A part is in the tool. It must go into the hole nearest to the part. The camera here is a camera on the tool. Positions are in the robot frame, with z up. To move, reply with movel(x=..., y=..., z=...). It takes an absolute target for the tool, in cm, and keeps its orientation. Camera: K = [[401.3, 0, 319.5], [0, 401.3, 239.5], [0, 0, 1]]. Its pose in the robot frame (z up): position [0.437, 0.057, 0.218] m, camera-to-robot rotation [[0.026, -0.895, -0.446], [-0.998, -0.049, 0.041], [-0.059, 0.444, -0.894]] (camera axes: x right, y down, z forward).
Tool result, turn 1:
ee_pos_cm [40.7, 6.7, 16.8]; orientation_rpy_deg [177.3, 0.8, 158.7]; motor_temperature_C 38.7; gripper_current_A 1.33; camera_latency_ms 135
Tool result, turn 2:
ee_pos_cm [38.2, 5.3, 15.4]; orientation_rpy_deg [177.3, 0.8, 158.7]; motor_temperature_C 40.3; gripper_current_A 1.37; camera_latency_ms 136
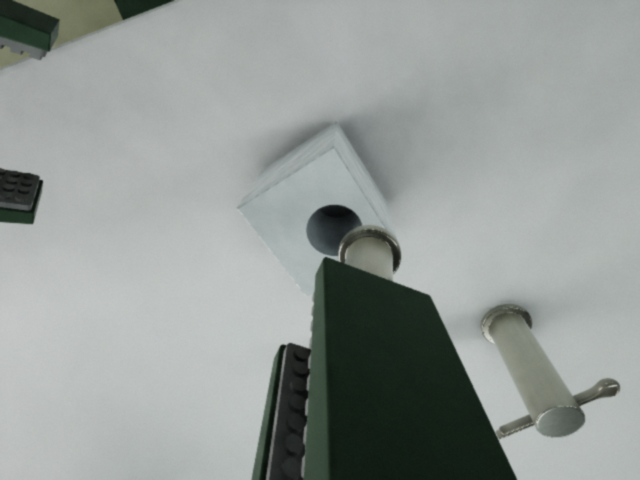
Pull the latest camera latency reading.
136 ms
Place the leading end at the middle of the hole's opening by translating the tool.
movel(x=37.4, y=6.4, z=12.3)
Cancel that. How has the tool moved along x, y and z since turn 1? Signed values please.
[-2.5, -1.4, -1.4]
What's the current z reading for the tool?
15.4
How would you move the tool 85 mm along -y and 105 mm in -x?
movel(x=27.7, y=-3.2, z=15.4)
